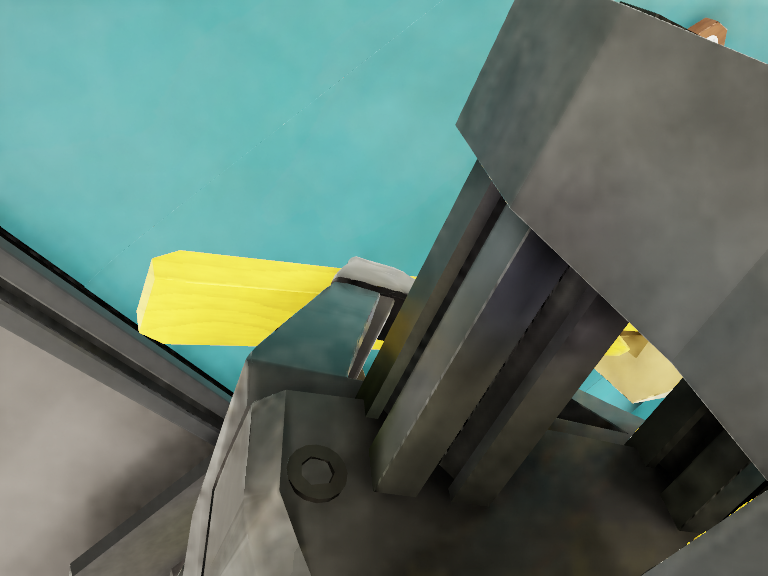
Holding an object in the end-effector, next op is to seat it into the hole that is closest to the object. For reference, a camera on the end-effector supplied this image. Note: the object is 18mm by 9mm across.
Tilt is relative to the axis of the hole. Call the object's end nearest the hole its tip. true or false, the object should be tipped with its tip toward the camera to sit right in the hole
false
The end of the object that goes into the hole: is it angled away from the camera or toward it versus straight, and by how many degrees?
Toward the camera, 4°
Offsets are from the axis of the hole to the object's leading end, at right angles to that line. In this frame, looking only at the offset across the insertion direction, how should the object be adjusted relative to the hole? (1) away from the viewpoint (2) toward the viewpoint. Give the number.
1
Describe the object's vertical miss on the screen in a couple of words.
Too far down
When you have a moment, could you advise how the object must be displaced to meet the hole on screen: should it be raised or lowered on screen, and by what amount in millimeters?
Raised, 1.6 mm
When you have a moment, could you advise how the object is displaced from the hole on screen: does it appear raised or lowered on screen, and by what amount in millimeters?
Lowered, 1.6 mm
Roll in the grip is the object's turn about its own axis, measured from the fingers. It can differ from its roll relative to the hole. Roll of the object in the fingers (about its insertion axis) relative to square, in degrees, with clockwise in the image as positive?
8°
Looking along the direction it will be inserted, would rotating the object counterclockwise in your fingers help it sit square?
Yes
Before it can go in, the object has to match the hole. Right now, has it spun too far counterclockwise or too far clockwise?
clockwise
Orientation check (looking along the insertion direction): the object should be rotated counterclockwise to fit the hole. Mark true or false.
True
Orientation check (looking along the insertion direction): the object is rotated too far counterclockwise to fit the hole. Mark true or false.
False
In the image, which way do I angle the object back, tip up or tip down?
Tip up
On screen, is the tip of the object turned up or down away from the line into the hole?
down
